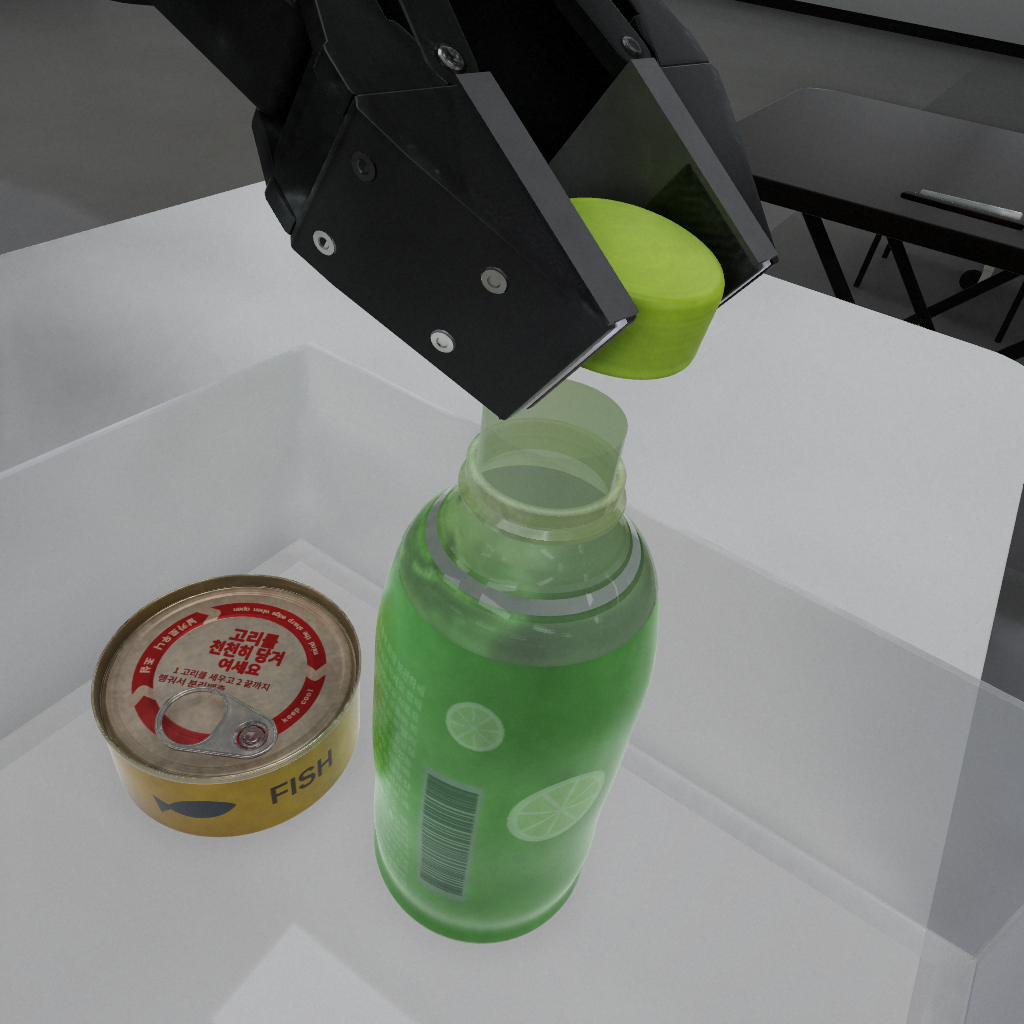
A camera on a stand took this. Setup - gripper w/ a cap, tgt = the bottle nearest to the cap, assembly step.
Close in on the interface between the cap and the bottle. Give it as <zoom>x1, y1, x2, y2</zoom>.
<zoom>390, 150, 770, 530</zoom>
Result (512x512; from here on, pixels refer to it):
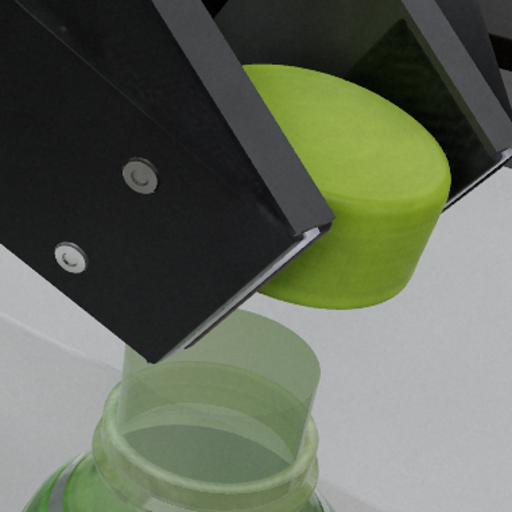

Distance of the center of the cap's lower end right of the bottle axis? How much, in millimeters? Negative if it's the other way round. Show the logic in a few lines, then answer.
Leading end at (289, 225), bottle at (222, 356)
Gap along the axis ≈ 21.3 mm
Pushed straight on, it lands at (257, 378)
Its miss has a component of 38.5 px right
Scale that way ≈ 7.79 px/mm
Offset = 38.5 / 7.79 = 4.9 mm
Answer: 4.9

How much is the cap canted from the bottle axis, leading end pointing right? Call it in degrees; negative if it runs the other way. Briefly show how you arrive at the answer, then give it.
Leading end at (289, 225)
10 mm back along its center line: (319, 147)
If it were straight, that would be at (307, 141)
The difference has a component of 13.1 px right
At about 9.27 px/mm, that's 13.1 / 9.27 = 1.4 mm
Its tail end leans asin(1.4 / 10) = 8° that way, so its leading end points left
Answer: -8

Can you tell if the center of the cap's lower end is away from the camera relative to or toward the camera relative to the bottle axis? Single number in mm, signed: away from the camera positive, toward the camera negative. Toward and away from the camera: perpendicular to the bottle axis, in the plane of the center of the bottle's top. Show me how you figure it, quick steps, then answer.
Leading end at (289, 225), bottle at (222, 356)
Gap along the axis ≈ 21.3 mm
Pushed straight on, it lands at (257, 378)
Its miss has a component of 14.8 px toward the camera
Scale that way ≈ 4.26 px/mm
Offset = 14.8 / 4.26 = 3.5 mm
Answer: -3.5

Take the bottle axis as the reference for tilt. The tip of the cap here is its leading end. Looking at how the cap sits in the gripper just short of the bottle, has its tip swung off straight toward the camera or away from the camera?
Its tip has swung 5° away from the camera.

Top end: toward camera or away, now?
toward
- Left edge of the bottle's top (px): (125, 338)
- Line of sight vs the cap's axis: 60°
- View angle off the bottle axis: 57°
